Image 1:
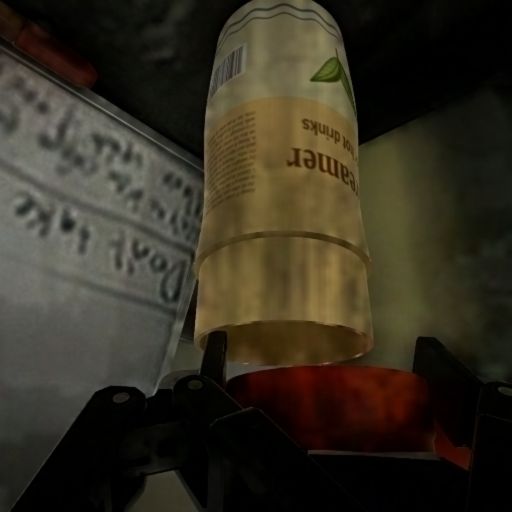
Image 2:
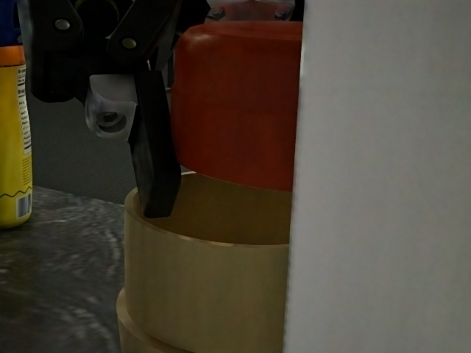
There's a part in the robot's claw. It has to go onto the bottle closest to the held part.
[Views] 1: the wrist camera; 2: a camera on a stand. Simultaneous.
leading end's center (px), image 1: [322, 386]
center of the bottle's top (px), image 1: [281, 348]
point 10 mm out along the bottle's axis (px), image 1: [282, 374]
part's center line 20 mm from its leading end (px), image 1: [325, 444]
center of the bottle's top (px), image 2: [246, 202]
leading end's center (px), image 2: [303, 155]
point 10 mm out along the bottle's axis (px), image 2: [247, 167]
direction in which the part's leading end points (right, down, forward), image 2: [-0.04, 0.96, 0.27]
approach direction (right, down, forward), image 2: [-0.04, 0.96, 0.27]
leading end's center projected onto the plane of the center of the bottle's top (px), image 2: [300, 201]
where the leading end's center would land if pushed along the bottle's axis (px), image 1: [320, 350]
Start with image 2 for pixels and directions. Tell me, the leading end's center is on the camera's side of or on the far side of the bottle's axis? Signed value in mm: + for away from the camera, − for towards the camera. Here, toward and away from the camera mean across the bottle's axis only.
4
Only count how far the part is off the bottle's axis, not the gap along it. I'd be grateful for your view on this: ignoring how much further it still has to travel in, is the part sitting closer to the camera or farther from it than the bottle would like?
farther
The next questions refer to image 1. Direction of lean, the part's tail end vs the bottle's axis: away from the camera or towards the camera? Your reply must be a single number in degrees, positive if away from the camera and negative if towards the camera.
0
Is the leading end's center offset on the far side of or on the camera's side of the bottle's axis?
far side
